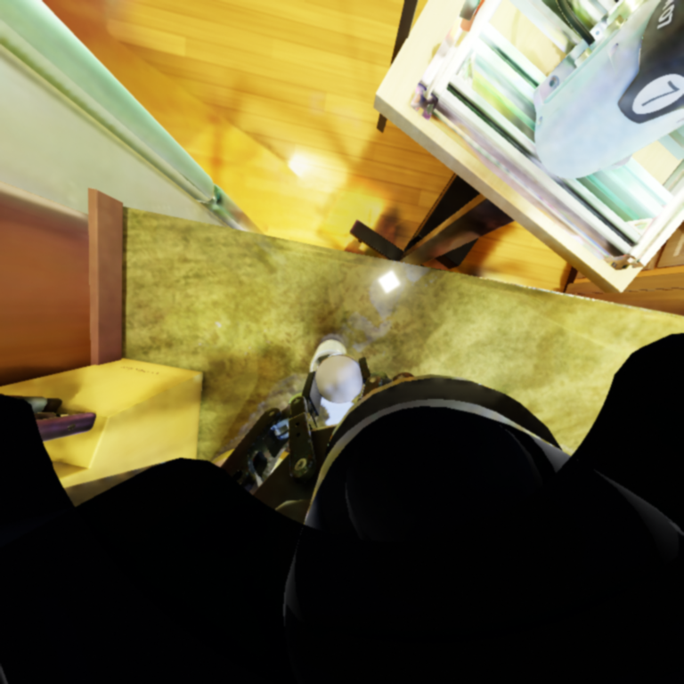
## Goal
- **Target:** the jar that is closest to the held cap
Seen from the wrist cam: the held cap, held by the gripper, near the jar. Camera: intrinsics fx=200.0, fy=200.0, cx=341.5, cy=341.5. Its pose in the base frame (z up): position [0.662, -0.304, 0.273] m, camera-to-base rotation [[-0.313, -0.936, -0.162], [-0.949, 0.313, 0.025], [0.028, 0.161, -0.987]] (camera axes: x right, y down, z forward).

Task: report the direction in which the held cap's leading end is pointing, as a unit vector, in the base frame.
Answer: [-0.18, -0.11, -0.98]
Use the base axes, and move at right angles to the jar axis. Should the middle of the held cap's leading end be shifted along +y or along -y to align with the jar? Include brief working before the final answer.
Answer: Move right ≈ -11.8 mm, along [-0.34, -0.94, 0.00]
Move to the far side ≈ 0.2 mm, along [-0.94, 0.34, 0.00]
y: -11.8 × -0.94 + 0.2 × 0.34 = 11.2 mm
Answer: +y
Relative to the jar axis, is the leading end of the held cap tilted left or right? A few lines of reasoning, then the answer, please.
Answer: Leading end at (340, 376)
10 mm back along its center line: (339, 378)
If it were straight, that would be at (341, 380)
The difference has a component of 1.9 px left
At about 1.12 px/mm, that's 1.9 / 1.12 = 1.7 mm
Its back end leans asin(1.7 / 10) = 10° that way, so its leading end points right
Answer: right
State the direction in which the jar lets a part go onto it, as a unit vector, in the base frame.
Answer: [0.00, 0.00, -1.00]
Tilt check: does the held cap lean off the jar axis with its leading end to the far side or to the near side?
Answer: far side
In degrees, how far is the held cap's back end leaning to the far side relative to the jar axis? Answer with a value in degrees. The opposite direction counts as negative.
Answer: -8
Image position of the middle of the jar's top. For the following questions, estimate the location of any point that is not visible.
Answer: (328, 372)
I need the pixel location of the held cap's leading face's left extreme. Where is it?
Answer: (317, 375)
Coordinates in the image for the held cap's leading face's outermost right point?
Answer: (364, 377)
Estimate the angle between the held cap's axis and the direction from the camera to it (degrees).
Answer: 14°
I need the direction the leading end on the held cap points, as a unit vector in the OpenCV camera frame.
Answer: [0.14, -0.02, 0.99]
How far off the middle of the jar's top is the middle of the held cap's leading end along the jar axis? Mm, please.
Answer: Hard to tell at this size: about 2 to 23 mm. A closer look would help.
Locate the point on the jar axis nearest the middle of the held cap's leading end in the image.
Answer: (328, 376)
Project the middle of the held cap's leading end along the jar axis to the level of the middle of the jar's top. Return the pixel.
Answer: (340, 372)
